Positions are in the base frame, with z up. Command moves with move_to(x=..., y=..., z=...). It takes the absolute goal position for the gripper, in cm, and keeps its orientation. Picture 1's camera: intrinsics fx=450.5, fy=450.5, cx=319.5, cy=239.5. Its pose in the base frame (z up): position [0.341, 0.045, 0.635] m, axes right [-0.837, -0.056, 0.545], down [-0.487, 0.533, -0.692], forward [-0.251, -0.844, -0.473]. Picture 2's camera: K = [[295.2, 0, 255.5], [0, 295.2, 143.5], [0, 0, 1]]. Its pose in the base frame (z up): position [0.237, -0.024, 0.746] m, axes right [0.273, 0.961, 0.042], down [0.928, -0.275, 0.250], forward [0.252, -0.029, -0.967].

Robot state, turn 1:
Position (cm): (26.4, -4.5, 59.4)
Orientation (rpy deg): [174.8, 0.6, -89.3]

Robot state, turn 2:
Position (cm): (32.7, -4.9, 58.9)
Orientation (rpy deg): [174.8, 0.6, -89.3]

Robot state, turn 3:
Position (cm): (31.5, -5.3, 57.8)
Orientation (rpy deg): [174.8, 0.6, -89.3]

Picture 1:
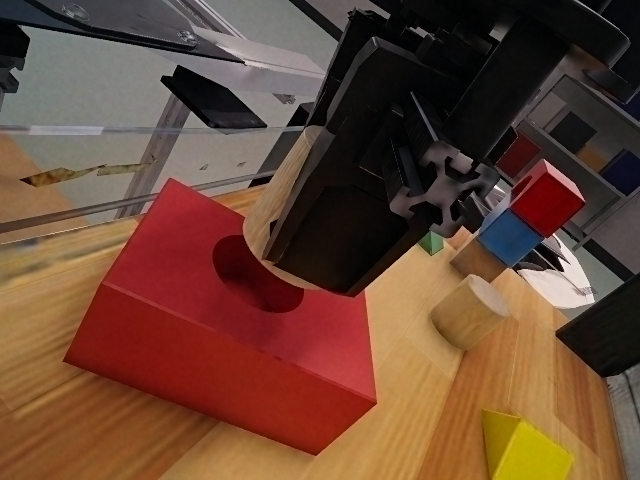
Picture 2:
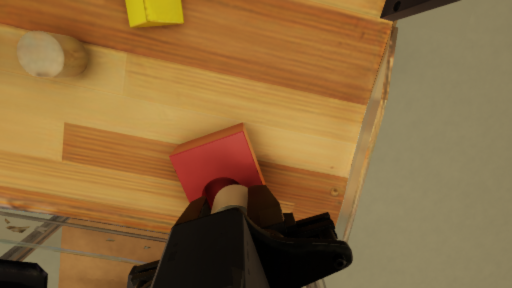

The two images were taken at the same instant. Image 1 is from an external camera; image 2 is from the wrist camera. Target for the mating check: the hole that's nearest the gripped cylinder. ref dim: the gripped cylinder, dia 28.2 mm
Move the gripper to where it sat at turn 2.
move_to(x=32.7, y=-4.9, z=58.9)

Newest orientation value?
[174.8, 0.6, -89.3]

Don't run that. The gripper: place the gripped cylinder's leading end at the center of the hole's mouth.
move_to(x=31.6, y=-6.2, z=56.0)
